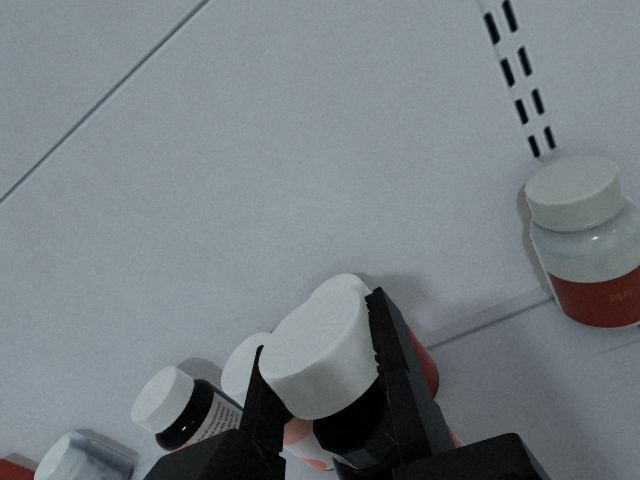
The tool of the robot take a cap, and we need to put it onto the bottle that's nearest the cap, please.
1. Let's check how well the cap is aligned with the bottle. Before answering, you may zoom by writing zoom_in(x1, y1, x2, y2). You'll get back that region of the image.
zoom_in(200, 140, 540, 480)
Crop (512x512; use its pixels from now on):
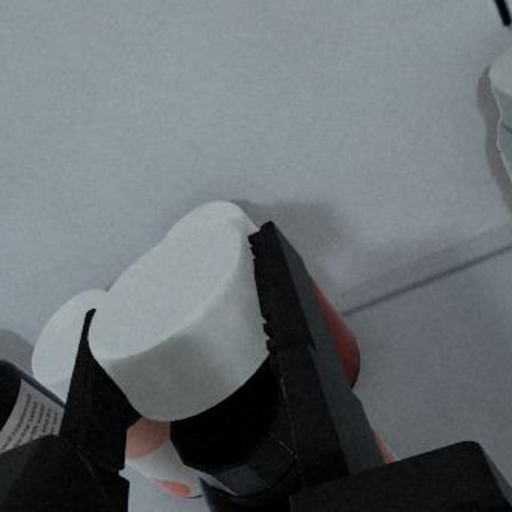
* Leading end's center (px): [203, 336]
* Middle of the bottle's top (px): [223, 401]
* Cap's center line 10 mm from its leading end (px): [182, 308]
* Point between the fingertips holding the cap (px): [189, 288]
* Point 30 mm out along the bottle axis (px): [168, 351]
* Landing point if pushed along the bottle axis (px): [275, 406]
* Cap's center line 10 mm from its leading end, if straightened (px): [182, 314]
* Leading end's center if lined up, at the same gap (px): [151, 336]

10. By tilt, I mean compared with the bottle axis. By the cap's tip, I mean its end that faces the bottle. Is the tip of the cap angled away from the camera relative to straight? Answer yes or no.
no

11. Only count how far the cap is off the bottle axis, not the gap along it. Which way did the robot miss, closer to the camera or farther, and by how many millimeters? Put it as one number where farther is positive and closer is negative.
-16.3 mm
